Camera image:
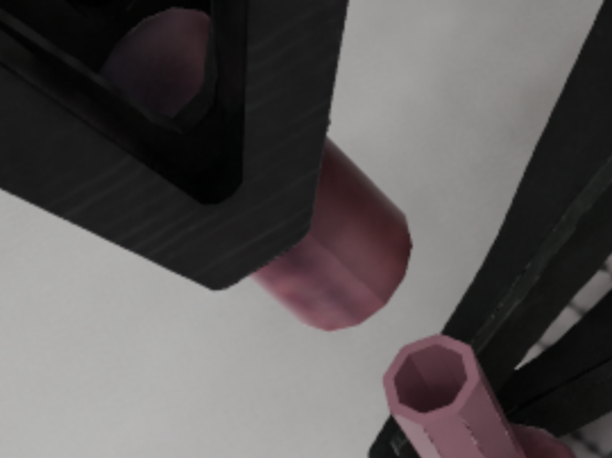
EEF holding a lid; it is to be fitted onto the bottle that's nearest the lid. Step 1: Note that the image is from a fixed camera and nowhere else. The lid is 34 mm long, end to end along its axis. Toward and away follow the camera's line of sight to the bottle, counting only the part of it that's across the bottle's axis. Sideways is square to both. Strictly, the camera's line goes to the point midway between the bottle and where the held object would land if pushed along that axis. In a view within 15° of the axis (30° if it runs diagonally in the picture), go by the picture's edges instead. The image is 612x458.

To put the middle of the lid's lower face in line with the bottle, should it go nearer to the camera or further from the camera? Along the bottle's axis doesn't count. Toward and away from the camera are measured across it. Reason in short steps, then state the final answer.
Leading end at (350, 266), bottle at (430, 377)
Gap along the axis ≈ 15.4 mm
Pushed straight on, it lands at (396, 342)
Its miss has a component of 48.2 px further from the camera
Scale that way ≈ 6.74 px/mm
Offset = 48.2 / 6.74 = 7.2 mm
So: nearer
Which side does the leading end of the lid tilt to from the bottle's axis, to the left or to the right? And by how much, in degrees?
right, 11°
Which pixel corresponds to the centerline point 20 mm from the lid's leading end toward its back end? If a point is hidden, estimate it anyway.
(243, 166)
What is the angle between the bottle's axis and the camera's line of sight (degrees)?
36°
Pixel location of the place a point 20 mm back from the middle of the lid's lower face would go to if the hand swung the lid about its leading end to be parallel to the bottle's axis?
(275, 140)
